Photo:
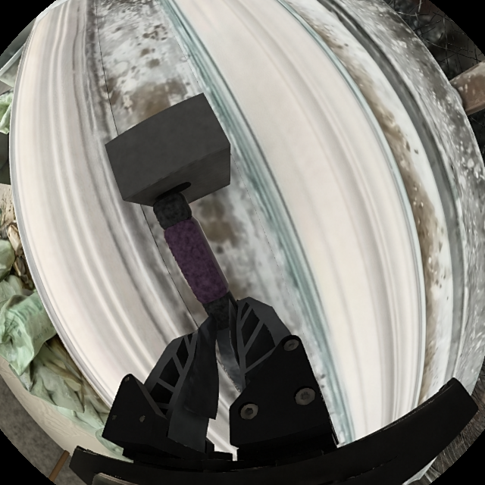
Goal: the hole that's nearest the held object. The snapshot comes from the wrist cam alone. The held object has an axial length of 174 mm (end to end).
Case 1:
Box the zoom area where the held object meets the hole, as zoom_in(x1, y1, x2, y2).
zoom_in(90, 170, 240, 320)
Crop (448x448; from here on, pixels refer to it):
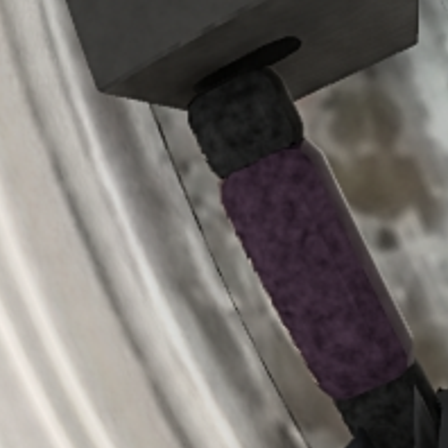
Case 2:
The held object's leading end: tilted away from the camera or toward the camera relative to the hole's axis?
toward
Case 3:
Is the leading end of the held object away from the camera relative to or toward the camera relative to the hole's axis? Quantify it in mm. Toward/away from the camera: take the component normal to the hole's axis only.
toward, 1.4 mm
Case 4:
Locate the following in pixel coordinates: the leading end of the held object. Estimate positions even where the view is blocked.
[226, 79]
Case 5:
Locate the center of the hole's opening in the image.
[247, 66]
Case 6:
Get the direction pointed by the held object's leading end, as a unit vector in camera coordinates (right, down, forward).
[-0.40, -0.89, -0.22]
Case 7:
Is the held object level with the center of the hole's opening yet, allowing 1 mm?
yes
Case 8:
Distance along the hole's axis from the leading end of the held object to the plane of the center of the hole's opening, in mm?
0.9 mm
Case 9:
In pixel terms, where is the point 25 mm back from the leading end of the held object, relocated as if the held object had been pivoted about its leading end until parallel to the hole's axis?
[284, 208]
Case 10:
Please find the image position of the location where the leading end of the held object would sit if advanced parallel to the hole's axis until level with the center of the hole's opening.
[224, 74]
